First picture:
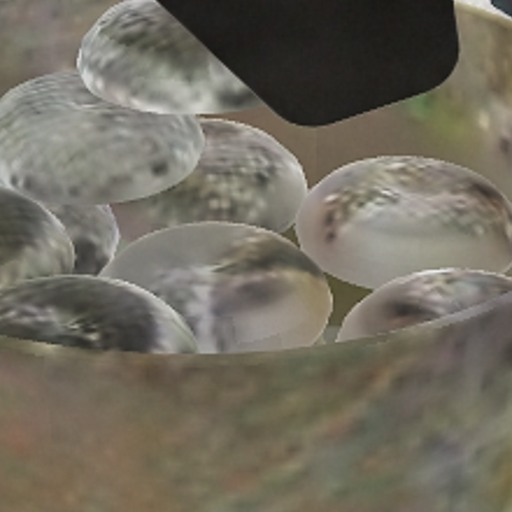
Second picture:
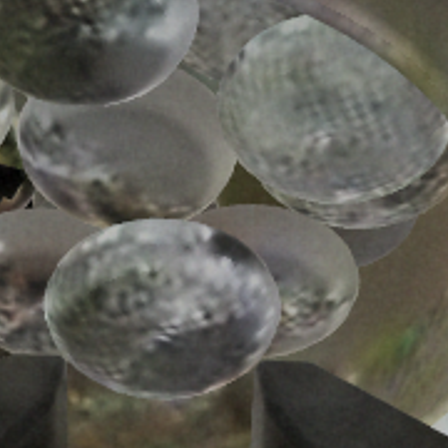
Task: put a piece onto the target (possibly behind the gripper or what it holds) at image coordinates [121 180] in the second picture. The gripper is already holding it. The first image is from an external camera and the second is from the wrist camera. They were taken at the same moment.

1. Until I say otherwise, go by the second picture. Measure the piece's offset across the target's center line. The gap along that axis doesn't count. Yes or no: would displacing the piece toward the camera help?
No

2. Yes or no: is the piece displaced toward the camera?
Yes

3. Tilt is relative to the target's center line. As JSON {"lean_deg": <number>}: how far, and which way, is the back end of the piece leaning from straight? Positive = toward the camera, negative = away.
{"lean_deg": 2}

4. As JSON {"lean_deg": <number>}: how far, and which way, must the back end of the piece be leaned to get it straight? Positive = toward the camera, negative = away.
{"lean_deg": -2}

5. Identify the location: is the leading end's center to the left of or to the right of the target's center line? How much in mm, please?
right, 3.9 mm
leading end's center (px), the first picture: [203, 70]
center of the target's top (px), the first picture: [210, 254]
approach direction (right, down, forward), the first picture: [-0.02, 0.85, 0.52]
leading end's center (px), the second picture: [162, 299]
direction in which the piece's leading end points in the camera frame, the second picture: [0.06, -0.78, 0.63]
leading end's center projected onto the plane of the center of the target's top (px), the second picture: [177, 180]
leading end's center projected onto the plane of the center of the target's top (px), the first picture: [207, 225]
